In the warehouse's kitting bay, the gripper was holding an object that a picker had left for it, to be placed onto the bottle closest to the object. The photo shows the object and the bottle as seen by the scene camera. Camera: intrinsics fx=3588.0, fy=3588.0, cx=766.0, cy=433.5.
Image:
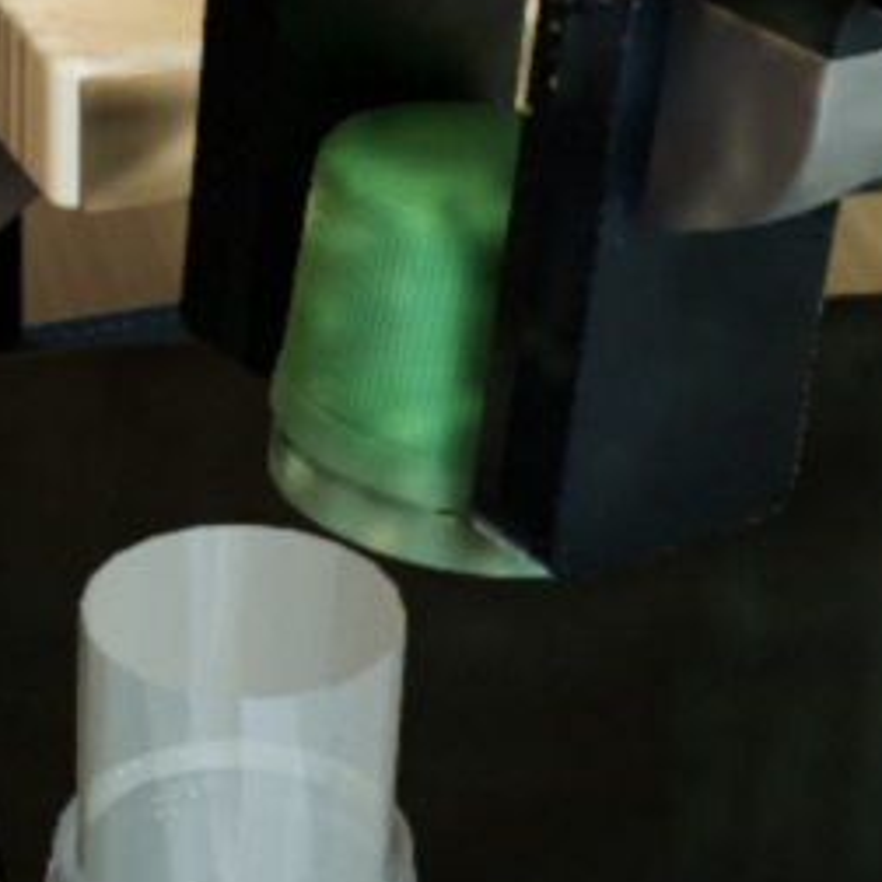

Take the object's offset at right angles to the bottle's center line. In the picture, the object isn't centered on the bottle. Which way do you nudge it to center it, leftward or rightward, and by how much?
Leftward, 13.5 mm

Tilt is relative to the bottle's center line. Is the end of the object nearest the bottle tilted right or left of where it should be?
left

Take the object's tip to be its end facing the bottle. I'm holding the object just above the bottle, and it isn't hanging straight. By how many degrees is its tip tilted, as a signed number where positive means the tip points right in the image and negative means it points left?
-6°

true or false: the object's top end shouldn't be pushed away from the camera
true

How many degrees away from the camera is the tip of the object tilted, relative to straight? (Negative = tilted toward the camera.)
-5°

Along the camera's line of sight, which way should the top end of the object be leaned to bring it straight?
Toward the camera

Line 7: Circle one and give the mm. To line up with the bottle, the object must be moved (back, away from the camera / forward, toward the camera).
Forward, toward the camera, 2.6 mm

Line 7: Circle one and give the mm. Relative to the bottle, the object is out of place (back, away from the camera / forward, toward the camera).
Back, away from the camera, 2.6 mm

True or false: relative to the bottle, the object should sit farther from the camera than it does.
False
